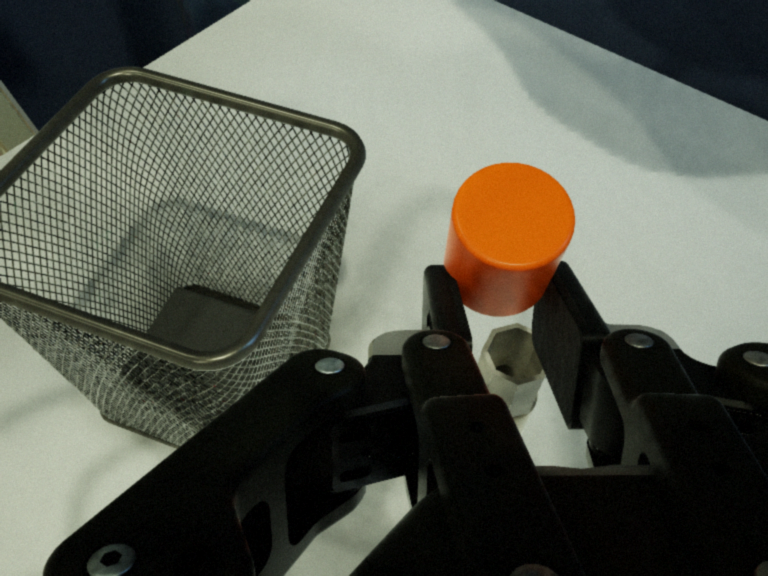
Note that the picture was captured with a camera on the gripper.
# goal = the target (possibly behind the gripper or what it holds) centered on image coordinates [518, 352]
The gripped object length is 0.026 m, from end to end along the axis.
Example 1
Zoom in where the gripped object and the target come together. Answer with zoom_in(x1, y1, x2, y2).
zoom_in(320, 130, 650, 460)
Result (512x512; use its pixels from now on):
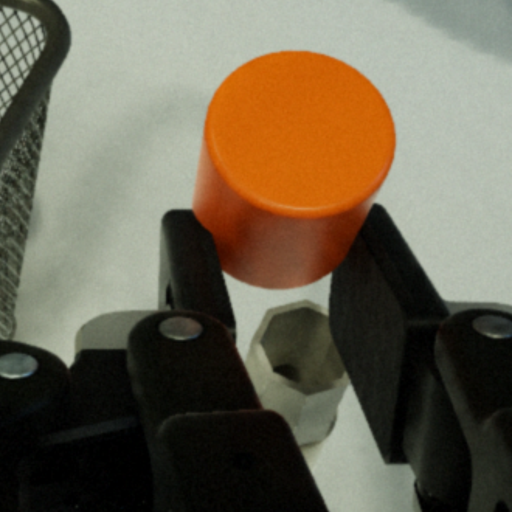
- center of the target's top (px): (307, 345)
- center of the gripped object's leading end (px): (273, 215)
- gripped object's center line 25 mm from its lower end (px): (299, 133)
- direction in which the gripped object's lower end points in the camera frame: [0.01, 0.39, 0.92]
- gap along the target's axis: 35.9 mm
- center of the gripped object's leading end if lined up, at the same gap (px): (349, 222)
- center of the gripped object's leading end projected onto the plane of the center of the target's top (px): (242, 340)
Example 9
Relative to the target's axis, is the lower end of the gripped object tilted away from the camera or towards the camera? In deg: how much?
away, 12.3°
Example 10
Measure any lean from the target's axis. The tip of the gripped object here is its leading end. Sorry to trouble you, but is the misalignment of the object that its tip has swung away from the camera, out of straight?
Yes
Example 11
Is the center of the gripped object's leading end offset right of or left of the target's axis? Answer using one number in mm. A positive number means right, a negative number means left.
-11.0
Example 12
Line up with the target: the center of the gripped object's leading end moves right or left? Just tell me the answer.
right
